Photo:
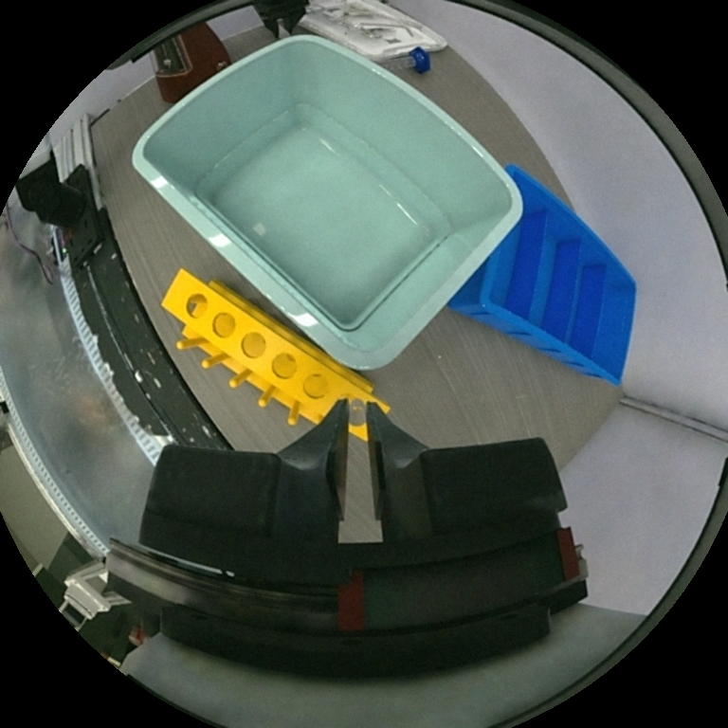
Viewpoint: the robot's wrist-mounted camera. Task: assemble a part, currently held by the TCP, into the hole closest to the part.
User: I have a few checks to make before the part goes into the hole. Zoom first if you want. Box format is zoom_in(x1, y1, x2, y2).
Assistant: zoom_in(290, 350, 390, 450)
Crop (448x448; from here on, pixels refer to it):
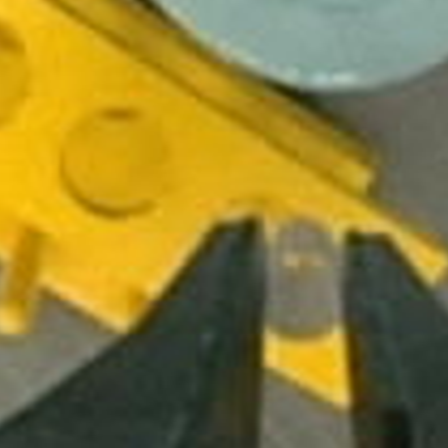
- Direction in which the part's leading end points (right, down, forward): [-0.02, 0.07, 1.00]
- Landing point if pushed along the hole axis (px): (292, 222)
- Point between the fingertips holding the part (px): (298, 212)
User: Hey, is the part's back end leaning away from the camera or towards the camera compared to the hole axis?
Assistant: Towards
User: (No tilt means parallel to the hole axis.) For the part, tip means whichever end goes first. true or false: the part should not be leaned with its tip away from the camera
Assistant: true
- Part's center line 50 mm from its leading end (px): (302, 274)
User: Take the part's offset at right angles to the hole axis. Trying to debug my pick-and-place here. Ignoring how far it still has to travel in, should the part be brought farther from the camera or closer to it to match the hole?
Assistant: Farther
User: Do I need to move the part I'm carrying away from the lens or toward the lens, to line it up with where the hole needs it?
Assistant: I need to move it away from the lens.
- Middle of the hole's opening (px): (256, 250)
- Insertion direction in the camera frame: [-0.16, -0.16, 0.97]
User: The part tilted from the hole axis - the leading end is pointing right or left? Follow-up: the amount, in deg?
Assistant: Right, 3 degrees
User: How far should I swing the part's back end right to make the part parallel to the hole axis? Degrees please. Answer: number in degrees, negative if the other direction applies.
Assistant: 3
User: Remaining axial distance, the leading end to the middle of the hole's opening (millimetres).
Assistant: Can't tell exactly from this far: probably 10 to 34 mm. A closer look would help.
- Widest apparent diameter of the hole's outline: 112 px
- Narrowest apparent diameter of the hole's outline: 104 px
